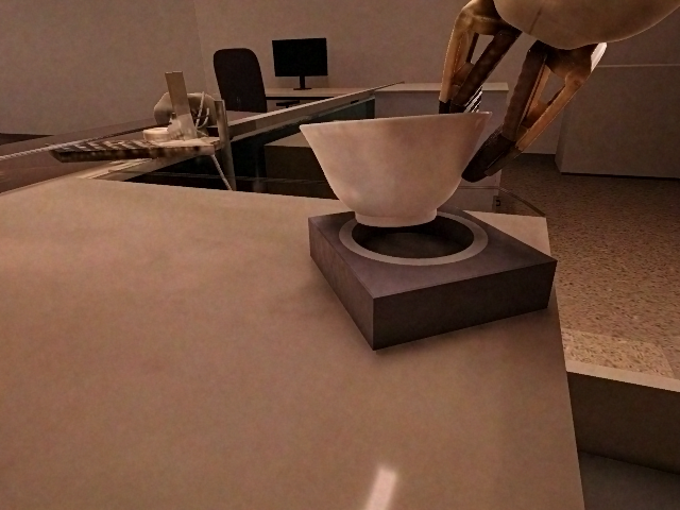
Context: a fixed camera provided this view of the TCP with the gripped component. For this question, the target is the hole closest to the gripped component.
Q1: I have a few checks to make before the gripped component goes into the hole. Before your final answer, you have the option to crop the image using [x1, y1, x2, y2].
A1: [290, 70, 540, 320]
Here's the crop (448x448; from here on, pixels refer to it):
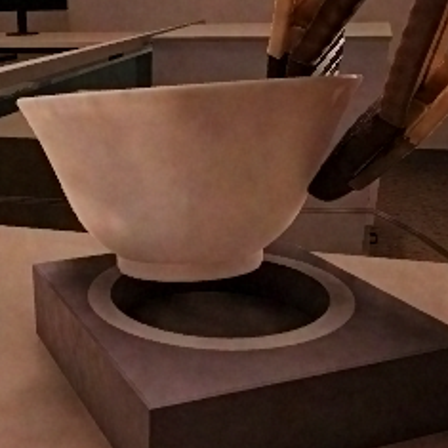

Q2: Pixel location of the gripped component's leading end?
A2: [189, 265]

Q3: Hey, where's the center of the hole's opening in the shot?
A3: [217, 291]

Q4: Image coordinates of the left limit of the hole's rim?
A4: [111, 288]

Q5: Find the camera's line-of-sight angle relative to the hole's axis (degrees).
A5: 68 deg

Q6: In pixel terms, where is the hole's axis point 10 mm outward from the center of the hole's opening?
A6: [219, 267]

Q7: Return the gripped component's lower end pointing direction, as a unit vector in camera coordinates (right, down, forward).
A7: [0.07, 0.95, 0.29]

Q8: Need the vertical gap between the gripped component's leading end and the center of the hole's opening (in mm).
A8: 6 mm

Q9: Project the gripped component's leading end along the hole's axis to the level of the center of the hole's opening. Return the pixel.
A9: [188, 279]

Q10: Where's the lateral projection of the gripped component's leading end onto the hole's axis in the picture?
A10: [218, 276]

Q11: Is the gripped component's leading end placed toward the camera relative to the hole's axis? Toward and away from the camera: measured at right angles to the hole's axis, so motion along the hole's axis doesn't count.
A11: No

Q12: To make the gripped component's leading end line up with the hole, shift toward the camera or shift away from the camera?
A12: Toward

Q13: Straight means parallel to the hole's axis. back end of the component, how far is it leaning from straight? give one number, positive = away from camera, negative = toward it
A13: +8°

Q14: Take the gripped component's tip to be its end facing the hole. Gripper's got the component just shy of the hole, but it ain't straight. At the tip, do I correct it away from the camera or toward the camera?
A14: Away

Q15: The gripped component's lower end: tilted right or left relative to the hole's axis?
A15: Right

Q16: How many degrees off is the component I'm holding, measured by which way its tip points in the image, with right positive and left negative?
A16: 3°
